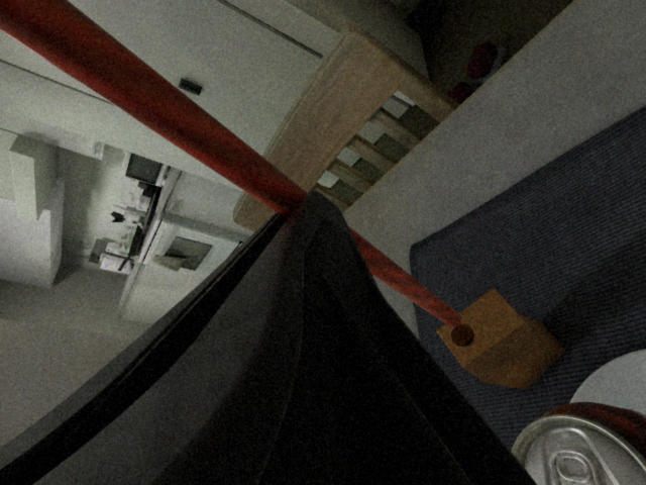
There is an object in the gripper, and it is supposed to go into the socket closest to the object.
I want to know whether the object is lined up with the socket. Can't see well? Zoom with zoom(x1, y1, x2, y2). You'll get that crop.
zoom(420, 270, 530, 380)
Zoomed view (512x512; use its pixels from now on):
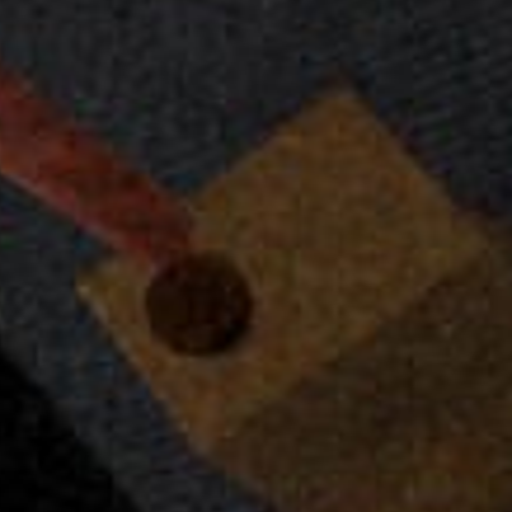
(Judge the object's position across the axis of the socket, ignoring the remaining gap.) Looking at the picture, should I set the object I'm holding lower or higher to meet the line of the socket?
higher
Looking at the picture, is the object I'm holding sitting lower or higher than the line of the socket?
lower
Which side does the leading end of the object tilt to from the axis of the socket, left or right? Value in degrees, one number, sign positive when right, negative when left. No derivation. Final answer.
-1
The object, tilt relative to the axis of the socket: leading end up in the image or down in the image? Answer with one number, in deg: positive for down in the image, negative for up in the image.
-6
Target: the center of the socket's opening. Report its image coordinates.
[197, 304]
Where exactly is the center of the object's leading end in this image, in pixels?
[156, 231]
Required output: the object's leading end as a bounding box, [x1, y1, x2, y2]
[120, 196, 193, 266]
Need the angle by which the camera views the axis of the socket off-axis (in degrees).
21
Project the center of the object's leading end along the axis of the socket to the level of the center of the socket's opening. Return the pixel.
[242, 313]
